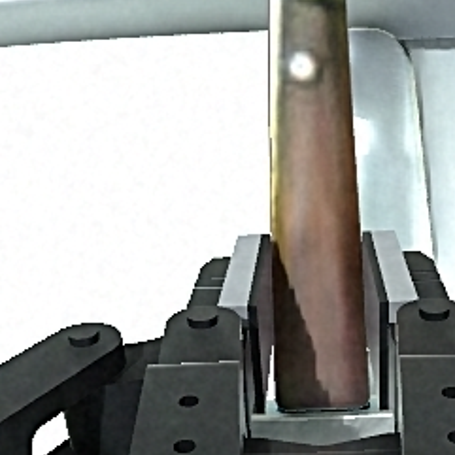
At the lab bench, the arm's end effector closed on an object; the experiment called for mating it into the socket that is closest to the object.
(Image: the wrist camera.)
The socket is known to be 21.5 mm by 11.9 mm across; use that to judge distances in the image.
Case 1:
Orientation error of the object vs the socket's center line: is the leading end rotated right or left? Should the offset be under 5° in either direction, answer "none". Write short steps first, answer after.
Leading end at (323, 407)
50 mm back along its center line: (314, 181)
If it were straight, that would be at (313, 181)
The difference has a component of 0.8 px right
At about 4.54 px/mm, that's 0.8 / 4.54 = 0.2 mm
Its back end leans asin(0.2 / 50) = 0° that way
Final answer: none
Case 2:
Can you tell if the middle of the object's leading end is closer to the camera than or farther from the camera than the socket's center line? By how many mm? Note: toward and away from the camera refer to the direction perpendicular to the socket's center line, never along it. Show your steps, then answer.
Leading end at (323, 407), socket at (323, 406)
Gap along the axis ≈ 1.4 mm
Pushed straight in, it lands at (323, 413)
Its miss has a component of 6.7 px closer to the camera
Scale that way ≈ 0.91 px/mm
Offset = 6.7 / 0.91 = 7.4 mm
Final answer: closer, 7.4 mm
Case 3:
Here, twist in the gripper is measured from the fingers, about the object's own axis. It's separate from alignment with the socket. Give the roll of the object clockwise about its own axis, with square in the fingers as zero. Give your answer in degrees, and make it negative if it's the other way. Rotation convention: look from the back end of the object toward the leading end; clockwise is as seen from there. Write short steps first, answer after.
Across its leading end, its midline runs from (278, 408) to (368, 405)
Square in the fingers, that would run from (277, 408) to (368, 404)
So it's rolled about 1° clockwise
Final answer: +1
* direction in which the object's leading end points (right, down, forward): [0.04, 0.99, -0.13]
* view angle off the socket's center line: 78°
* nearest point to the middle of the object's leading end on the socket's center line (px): (323, 400)
